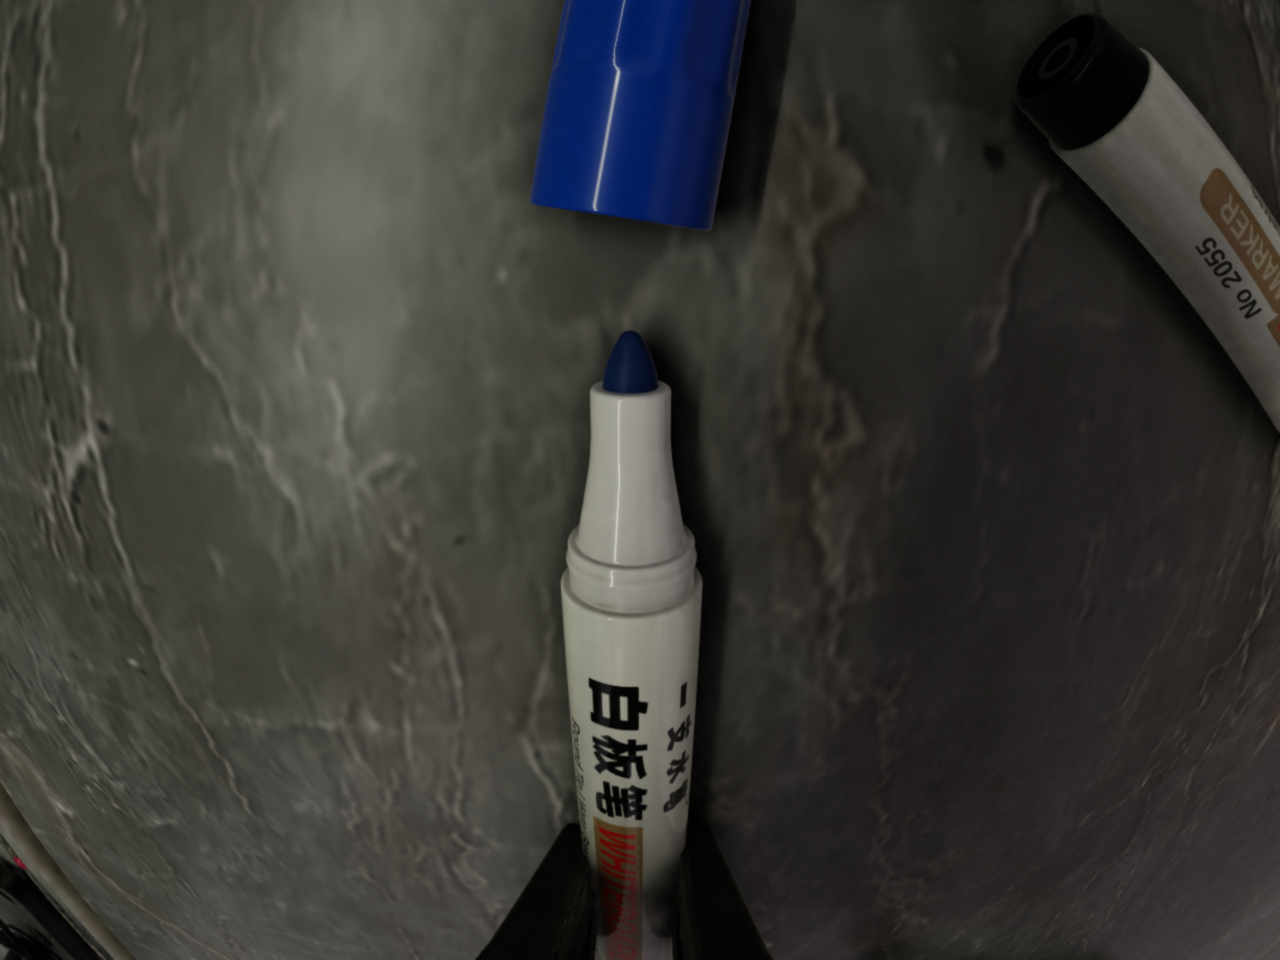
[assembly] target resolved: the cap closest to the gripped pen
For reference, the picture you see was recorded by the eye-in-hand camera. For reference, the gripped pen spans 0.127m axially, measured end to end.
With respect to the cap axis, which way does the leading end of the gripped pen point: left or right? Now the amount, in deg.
9° left
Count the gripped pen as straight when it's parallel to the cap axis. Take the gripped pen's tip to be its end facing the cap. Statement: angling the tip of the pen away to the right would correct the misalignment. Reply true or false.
true
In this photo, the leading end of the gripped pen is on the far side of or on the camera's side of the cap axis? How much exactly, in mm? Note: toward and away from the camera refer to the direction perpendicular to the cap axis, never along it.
Hard to tell from this view: probably between 4.0 mm to the camera's side and 8.0 mm to the far side. I'd look again from closer, or from another side.
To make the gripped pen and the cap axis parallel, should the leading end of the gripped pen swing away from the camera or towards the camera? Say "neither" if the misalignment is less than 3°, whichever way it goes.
neither
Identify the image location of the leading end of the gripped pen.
x=630, y=330
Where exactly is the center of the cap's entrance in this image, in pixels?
x=620, y=215
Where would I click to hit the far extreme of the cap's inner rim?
x=622, y=214
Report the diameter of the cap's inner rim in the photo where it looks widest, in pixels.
159
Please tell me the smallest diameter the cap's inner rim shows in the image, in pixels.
4
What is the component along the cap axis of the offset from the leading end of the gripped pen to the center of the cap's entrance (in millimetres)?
9.3
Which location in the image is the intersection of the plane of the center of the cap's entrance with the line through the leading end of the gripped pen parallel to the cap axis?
x=648, y=219
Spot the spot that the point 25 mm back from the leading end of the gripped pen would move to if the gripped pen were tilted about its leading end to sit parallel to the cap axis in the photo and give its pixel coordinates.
x=591, y=584
